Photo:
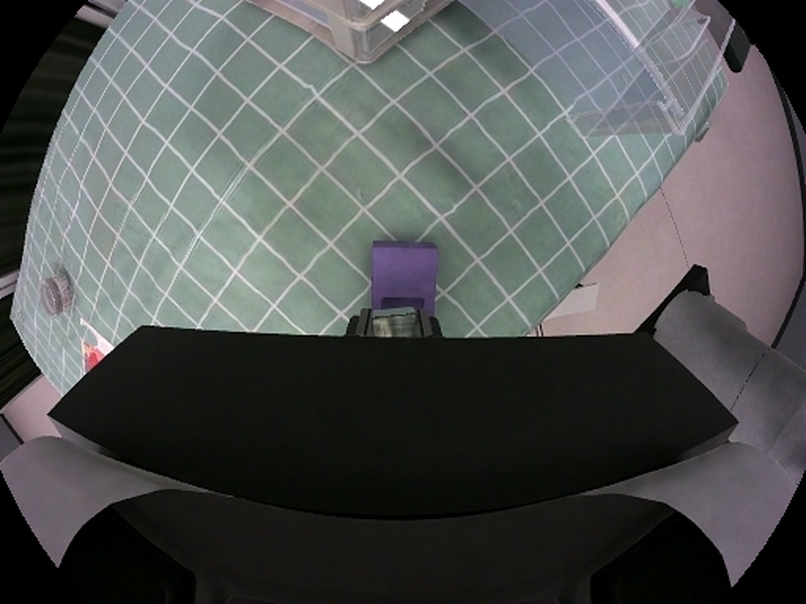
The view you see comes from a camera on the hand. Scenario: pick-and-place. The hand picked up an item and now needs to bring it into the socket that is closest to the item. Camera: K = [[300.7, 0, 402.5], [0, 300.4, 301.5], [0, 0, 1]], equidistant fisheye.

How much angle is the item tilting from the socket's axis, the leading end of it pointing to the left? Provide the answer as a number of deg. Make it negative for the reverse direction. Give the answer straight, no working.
0.9
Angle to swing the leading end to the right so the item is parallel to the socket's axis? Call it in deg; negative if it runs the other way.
0.9
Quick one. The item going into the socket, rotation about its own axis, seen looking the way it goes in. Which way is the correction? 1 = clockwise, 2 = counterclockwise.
1
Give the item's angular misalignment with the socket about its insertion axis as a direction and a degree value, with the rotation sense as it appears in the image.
anticlockwise 6.9 deg
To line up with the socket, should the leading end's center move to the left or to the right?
right
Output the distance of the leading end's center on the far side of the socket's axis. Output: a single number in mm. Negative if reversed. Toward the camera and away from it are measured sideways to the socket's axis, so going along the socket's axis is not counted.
2.5
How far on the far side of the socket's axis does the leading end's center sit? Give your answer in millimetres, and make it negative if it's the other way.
2.5
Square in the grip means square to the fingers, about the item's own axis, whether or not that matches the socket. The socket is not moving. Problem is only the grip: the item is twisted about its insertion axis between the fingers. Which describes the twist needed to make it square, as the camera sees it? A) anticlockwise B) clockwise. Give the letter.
B
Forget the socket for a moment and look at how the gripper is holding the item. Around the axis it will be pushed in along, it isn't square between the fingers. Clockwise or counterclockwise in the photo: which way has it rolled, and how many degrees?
counterclockwise, 6.3 degrees
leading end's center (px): (394, 322)
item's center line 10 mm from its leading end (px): (394, 327)
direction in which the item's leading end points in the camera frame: [-0.07, -0.24, 0.97]
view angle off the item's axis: 17.8 degrees
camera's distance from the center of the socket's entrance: 22.8 cm
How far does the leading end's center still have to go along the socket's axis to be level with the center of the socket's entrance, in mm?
Can't tell exactly from this far: about 0 to 15 mm. A closer look would settle it.
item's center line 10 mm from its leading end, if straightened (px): (394, 328)
